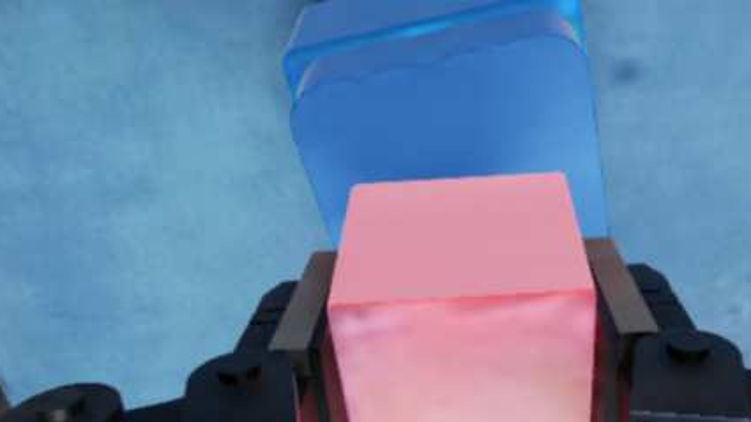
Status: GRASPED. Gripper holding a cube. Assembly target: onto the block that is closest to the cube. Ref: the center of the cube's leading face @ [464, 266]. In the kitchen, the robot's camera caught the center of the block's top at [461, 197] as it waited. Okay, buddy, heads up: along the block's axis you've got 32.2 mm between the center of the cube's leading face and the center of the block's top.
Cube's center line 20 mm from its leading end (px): [466, 334]
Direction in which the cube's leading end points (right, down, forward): [-0.03, -0.59, 0.81]
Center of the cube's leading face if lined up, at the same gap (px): [469, 281]
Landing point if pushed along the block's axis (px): [457, 183]
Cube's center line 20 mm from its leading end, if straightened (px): [469, 334]

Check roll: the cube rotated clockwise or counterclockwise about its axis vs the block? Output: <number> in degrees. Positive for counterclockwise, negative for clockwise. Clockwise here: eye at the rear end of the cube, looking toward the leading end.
-9

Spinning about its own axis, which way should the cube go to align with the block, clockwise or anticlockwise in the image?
It should go anticlockwise.

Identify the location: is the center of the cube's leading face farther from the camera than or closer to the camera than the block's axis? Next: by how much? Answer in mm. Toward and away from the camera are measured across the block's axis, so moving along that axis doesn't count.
3 mm closer

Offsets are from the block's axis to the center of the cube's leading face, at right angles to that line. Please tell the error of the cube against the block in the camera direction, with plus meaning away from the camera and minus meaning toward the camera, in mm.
-3 mm

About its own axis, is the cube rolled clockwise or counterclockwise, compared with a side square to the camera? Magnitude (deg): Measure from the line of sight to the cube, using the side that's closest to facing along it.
2° counterclockwise

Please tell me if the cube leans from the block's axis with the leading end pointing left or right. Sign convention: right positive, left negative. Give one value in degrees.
1
